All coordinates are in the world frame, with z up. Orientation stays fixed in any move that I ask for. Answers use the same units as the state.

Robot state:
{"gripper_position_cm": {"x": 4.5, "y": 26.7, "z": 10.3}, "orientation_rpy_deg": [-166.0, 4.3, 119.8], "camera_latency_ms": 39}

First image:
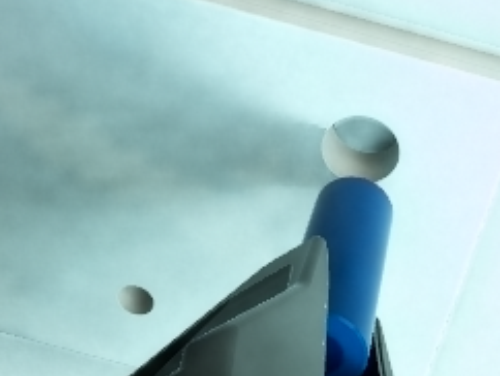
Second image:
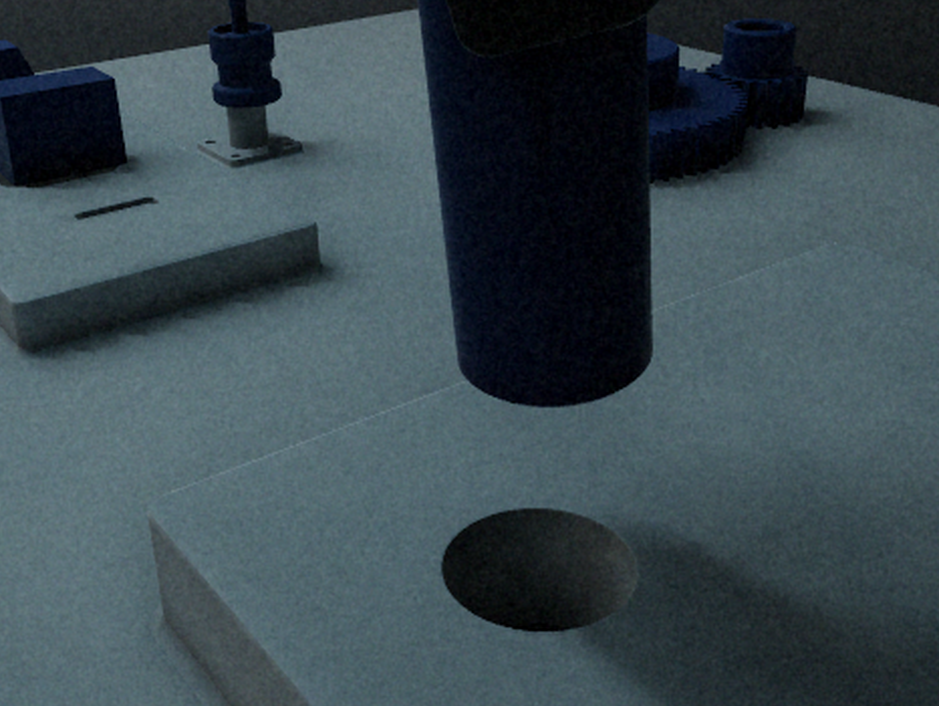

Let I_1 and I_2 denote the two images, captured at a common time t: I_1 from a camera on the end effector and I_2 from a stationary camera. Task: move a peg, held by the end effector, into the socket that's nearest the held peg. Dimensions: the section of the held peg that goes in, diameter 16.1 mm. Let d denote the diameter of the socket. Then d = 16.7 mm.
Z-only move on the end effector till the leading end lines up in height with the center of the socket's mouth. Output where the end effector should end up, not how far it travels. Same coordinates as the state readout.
{"x": 4.5, "y": 26.7, "z": 8.4}
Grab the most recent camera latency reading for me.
39 ms
